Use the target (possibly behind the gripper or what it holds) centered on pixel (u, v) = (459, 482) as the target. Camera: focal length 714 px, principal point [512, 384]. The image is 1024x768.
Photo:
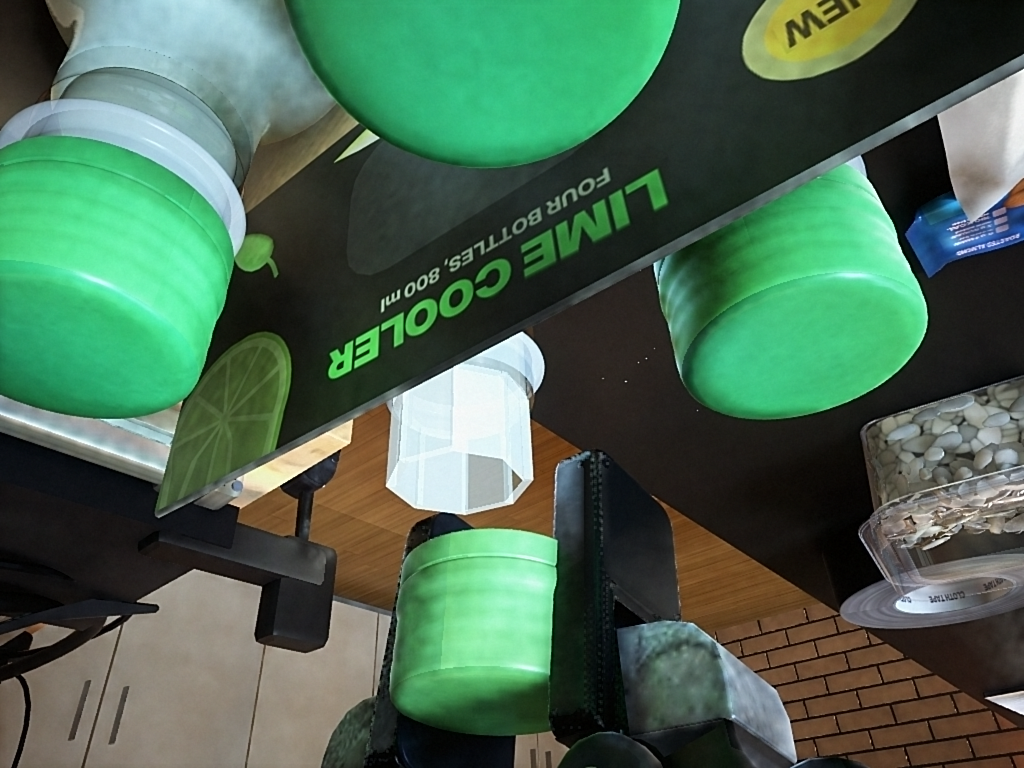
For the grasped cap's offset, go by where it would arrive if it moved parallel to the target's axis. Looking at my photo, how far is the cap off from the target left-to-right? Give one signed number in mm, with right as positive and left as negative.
+5.2 mm

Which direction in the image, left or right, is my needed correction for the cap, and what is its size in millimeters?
Left, 5.2 mm

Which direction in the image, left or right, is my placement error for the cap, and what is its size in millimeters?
Right, 5.2 mm

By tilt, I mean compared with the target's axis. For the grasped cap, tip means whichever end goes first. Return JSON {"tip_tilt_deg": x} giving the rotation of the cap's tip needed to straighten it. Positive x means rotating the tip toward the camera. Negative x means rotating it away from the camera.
{"tip_tilt_deg": 5}

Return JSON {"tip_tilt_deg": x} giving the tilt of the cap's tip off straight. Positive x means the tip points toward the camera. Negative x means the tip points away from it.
{"tip_tilt_deg": -5}

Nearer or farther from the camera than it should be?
farther

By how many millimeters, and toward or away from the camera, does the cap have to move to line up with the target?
3.9 mm toward the camera.

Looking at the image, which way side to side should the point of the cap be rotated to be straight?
Left
